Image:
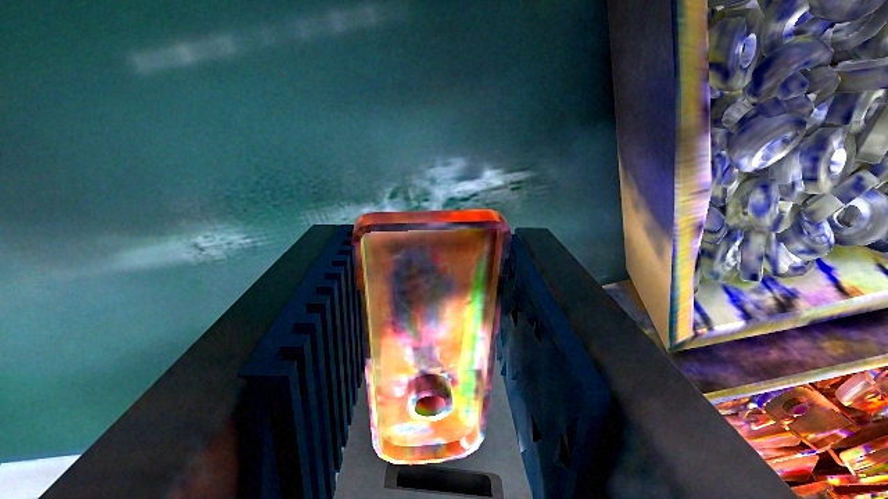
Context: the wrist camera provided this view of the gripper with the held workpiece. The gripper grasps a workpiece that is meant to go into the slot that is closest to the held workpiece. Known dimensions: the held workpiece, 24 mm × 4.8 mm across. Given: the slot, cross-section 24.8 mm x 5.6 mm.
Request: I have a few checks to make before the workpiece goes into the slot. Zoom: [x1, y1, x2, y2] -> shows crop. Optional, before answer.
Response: [220, 59, 660, 499]
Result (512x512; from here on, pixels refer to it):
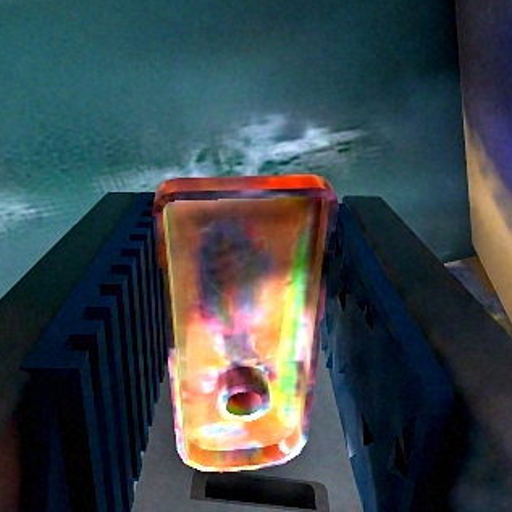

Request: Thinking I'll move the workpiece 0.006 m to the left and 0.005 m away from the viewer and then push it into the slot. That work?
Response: Not yet. That move goes the wrong way. Tilt the workpiece's rear end 9.4° to the right and 3.1° away from the viewer, pivoting on its leading end. Roll it 6.5° clockwise, as seen from its rear end. Shift the workpiece 0.006 m to the right and 0.005 m away from the viewer. Then slide it straight in.

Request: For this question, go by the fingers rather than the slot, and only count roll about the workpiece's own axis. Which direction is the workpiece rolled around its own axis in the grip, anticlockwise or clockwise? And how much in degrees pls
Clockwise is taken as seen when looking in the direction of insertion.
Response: Anticlockwise, 5.1°
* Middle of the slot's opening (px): (261, 490)
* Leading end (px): (241, 458)
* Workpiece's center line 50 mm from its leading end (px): (245, 255)
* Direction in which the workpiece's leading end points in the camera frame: [-0.03, 0.84, 0.54]
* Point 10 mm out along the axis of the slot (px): (270, 465)
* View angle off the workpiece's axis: 31.3°
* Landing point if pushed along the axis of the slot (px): (227, 501)
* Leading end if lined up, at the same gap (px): (277, 447)
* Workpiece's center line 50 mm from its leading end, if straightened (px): (305, 260)
